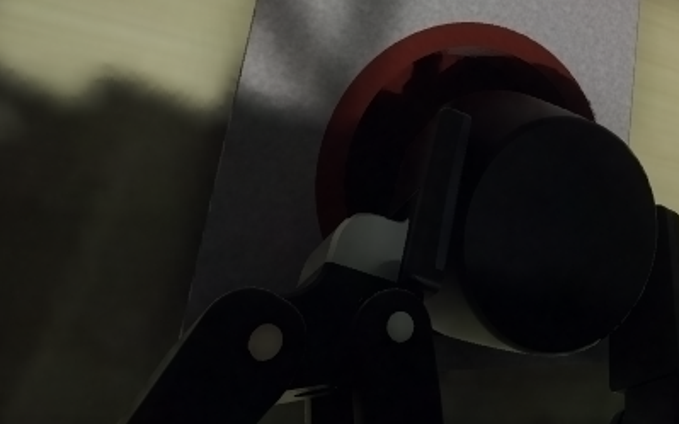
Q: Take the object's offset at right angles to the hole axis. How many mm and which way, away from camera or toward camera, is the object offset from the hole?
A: 7.6 mm away from the camera.
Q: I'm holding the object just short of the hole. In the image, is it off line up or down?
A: down
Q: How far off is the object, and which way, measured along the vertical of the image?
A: 7.9 mm toward the bottom
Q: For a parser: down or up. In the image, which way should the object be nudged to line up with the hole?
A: up
